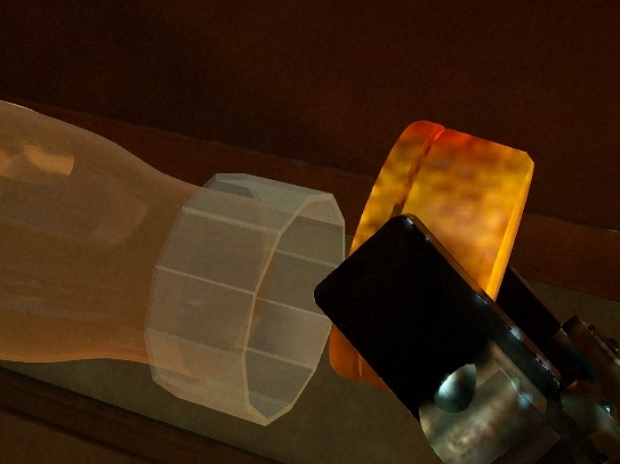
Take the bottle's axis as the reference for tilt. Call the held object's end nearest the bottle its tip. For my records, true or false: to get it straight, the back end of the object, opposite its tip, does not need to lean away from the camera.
True

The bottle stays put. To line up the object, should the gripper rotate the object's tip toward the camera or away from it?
Rotate the tip 7° away from the camera.

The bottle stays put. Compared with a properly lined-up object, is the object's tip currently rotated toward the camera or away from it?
The tip is rotated 7° toward the camera.

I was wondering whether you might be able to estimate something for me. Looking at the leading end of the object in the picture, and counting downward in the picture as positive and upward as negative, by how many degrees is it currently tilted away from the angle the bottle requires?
-4°

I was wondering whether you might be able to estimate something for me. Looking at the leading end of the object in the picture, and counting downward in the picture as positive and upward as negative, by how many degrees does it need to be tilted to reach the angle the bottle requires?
+4°

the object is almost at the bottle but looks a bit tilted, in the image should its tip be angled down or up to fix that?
its tip should be angled down.

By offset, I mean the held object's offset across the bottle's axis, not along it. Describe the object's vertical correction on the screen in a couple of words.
Move it down

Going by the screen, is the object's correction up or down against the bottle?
The correction is down on the screen.

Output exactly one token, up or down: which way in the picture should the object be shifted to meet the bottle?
down
